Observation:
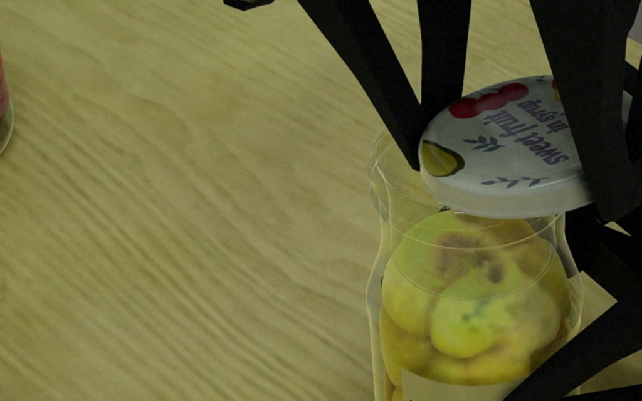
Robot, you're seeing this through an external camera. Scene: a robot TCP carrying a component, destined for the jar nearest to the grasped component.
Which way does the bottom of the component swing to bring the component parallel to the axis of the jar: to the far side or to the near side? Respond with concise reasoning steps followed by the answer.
If it were straight, the component would be seen about 53° from end-on
It's seen about 59° from end-on
Its tail end leans 59 - 53 = 6° to the far side, so its bottom points to the near side
Final answer: Far side

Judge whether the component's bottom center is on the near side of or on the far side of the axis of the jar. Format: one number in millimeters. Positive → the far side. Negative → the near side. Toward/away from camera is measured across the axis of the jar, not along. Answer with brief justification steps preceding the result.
Bottom at (534, 156), jar at (470, 150)
Gap along the axis ≈ 8.2 mm
Pushed straight on, it lands at (534, 182)
Its miss has a component of 32.2 px to the near side
Scale that way ≈ 2.26 px/mm
Offset = 32.2 / 2.26 = 14.2 mm
Final answer: -14.2

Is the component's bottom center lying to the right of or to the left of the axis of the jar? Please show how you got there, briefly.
Bottom at (534, 156), jar at (470, 150)
Gap along the axis ≈ 8.2 mm
Pushed straight on, it lands at (534, 182)
Its miss has a component of 63.4 px right
Scale that way ≈ 3.79 px/mm
Offset = 63.4 / 3.79 = 16.7 mm
Final answer: Right

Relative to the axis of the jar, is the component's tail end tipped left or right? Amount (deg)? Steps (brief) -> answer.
Bottom at (534, 156)
10 mm back along its center line: (528, 123)
If it were straight, that would be at (534, 125)
The difference has a component of 5.5 px left
At about 3.93 px/mm, that's 5.5 / 3.93 = 1.4 mm
Its tail end leans asin(1.4 / 10) = 8° that way, so its bottom points right
Final answer: 8° left
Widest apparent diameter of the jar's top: 199 px
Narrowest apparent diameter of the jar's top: 117 px
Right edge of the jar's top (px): (571, 149)
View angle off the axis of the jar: 54°
